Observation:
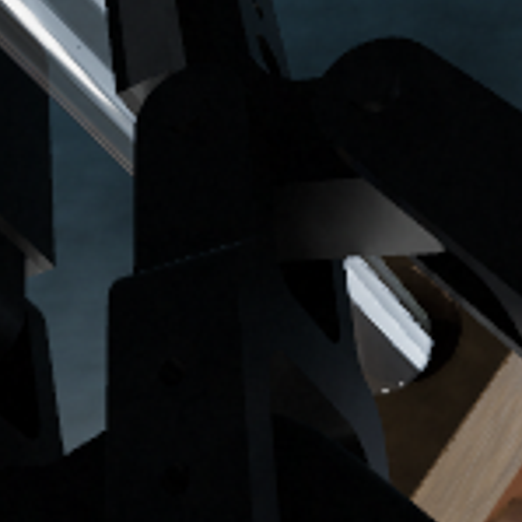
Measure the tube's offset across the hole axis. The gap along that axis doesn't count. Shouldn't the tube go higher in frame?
Yes

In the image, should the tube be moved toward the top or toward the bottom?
Top

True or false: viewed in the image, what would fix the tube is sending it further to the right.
True

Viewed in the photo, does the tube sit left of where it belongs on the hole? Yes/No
Yes

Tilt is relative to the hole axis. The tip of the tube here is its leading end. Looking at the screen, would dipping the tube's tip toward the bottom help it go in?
No

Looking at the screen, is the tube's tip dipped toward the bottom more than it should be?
Yes

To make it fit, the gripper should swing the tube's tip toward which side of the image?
Left

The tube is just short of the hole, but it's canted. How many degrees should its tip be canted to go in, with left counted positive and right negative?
+6°
